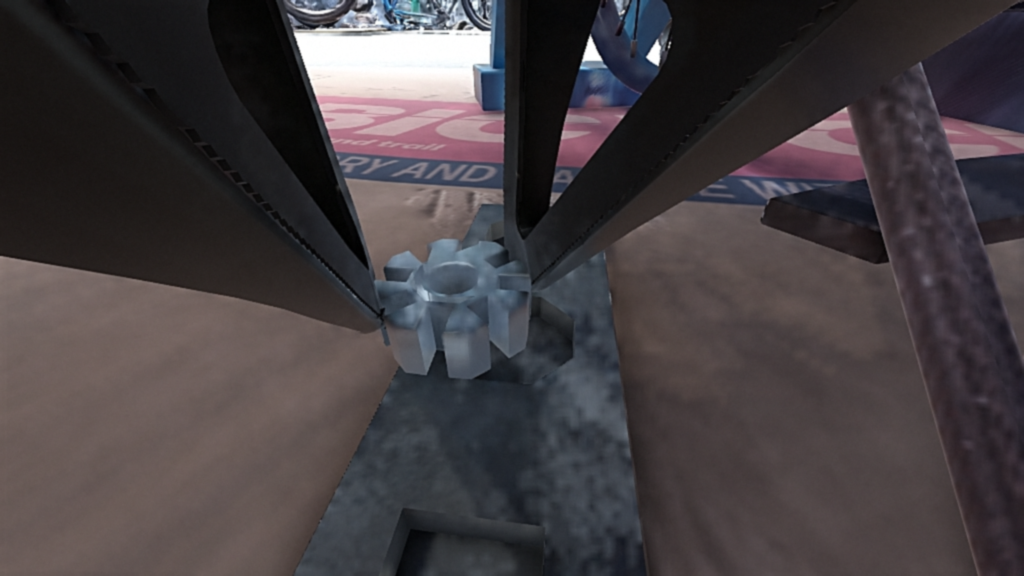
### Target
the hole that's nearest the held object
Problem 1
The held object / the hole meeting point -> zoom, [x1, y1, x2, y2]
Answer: [230, 106, 700, 576]
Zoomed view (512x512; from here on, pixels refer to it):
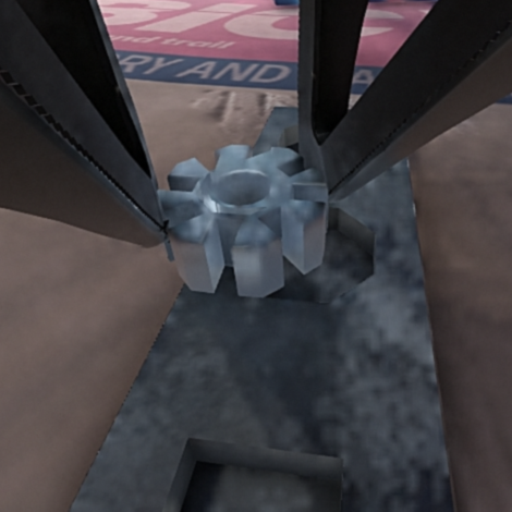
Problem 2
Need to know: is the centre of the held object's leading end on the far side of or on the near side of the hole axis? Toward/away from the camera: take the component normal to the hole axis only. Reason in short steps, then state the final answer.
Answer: Lower end at (248, 235), hole at (305, 246)
Gap along the axis ≈ 9.5 mm
Pushed straight in, it lands at (252, 270)
Its miss has a component of 19.6 px to the near side
Scale that way ≈ 3.12 px/mm
Offset = 19.6 / 3.12 = 6.3 mm
Final answer: near side
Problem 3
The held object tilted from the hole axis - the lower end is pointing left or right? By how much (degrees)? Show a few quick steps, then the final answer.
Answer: Lower end at (248, 235)
10 mm back along its center line: (243, 195)
If it were straight, that would be at (243, 194)
The difference has a component of 0.4 px right
At about 5.47 px/mm, that's 0.4 / 5.47 = 0.1 mm
Its top leans asin(0.1 / 10) = 1° that way, so its lower end points left
Final answer: 1° left
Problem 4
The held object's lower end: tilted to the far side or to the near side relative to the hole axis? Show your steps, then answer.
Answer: If it were straight, the held object would be seen about 51° from end-on
It's seen about 48° from end-on
Its top leans 51 - 48 = 3° to the near side, so its lower end points to the far side
Final answer: far side
